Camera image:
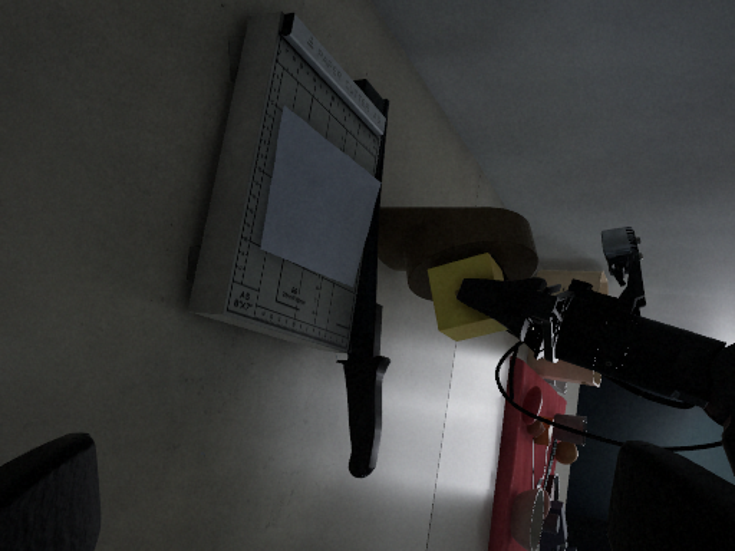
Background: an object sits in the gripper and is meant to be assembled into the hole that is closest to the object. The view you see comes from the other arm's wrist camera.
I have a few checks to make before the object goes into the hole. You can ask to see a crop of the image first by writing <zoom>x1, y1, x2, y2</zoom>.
<zoom>380, 210, 530, 360</zoom>
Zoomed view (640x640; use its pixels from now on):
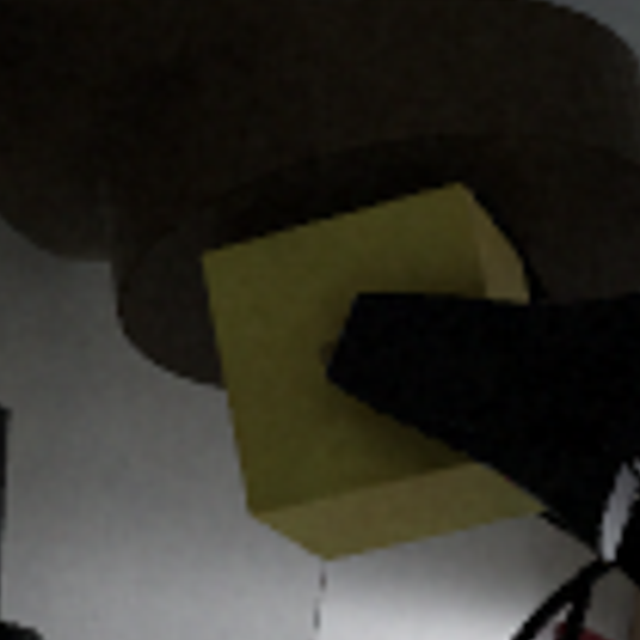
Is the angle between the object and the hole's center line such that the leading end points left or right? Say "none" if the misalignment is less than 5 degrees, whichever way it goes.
none
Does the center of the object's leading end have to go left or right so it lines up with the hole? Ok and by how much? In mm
6.1 mm right
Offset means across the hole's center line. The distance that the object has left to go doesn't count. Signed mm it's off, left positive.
6.1 mm
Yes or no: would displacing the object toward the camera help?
No
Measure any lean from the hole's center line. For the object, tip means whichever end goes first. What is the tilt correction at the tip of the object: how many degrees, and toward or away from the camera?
9° away from the camera
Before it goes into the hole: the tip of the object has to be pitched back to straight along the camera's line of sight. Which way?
Away from the lens
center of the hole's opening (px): (396, 279)
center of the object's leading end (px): (364, 253)
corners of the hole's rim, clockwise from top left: (234, 260), (490, 189), (549, 296), (311, 358)
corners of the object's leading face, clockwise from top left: (199, 252), (462, 180), (519, 255), (276, 318)
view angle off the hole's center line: 64 degrees
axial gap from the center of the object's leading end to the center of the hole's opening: 5.5 mm
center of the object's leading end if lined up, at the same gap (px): (400, 299)
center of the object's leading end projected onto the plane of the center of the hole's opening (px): (360, 232)
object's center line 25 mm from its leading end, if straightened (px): (382, 352)
